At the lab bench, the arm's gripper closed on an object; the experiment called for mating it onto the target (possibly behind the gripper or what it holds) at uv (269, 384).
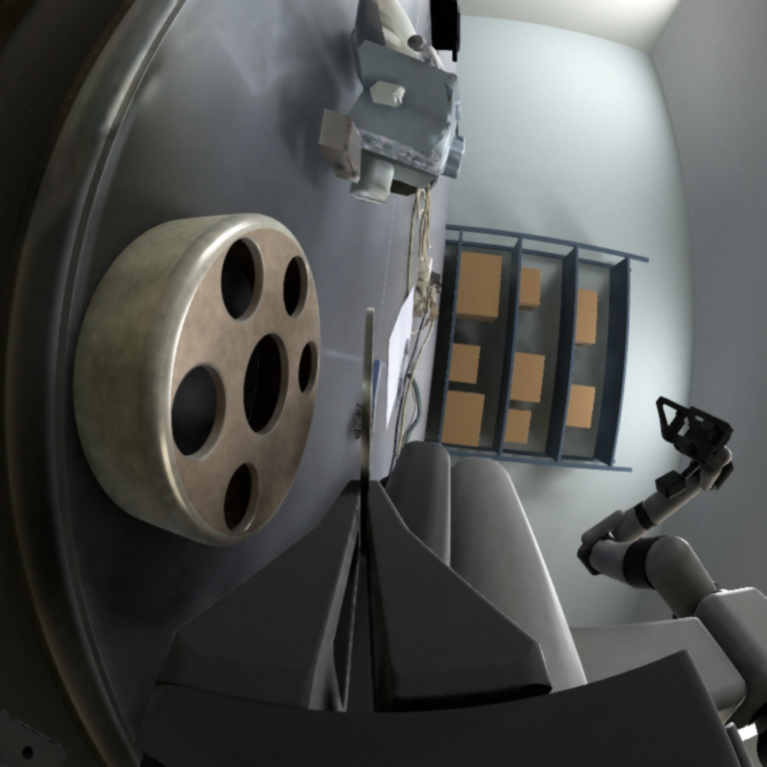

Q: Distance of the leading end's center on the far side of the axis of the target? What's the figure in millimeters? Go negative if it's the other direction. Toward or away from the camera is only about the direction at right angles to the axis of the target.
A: 31.0
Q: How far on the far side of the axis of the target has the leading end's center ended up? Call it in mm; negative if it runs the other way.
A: 31.0
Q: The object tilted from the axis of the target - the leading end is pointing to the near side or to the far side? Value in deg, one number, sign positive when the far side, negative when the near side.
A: -10
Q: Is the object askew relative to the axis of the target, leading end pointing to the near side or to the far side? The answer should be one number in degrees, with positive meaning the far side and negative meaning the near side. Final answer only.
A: -10
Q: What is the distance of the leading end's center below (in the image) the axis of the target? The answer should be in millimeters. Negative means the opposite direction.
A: 11.6
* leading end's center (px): [364, 432]
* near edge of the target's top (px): [165, 356]
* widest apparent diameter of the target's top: 327 px
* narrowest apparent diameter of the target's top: 156 px
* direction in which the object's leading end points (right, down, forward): [-1.00, -0.02, -0.03]
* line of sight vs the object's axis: 89 deg
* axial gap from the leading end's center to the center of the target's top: 26.3 mm
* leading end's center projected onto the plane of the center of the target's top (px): [298, 422]
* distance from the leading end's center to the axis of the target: 33.1 mm
